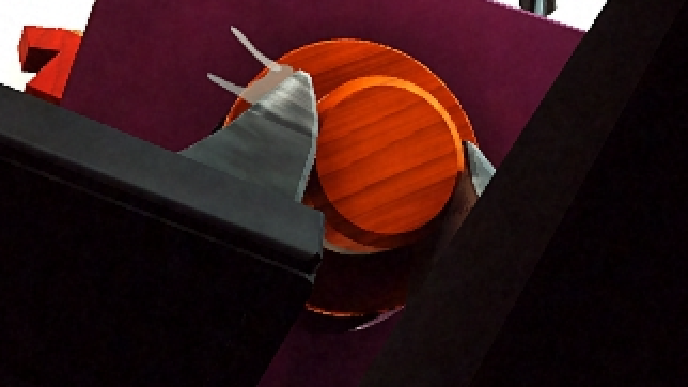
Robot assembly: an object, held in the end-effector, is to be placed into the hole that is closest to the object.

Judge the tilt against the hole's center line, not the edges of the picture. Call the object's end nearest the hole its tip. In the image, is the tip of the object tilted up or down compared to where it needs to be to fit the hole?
up
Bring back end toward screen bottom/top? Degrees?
Toward screen top, 2°
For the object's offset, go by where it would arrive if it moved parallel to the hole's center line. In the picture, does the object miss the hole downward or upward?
It misses upward in the picture.
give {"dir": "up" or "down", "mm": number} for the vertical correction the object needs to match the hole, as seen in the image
{"dir": "down", "mm": 1.3}
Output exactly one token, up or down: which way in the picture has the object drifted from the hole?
up
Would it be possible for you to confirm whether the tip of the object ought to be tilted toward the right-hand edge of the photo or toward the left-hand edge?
It ought to be tilted toward the right-hand edge.
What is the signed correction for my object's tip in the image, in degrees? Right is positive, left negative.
3°
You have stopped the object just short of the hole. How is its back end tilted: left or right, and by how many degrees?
Right, 3°
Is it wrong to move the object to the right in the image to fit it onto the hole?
Yes
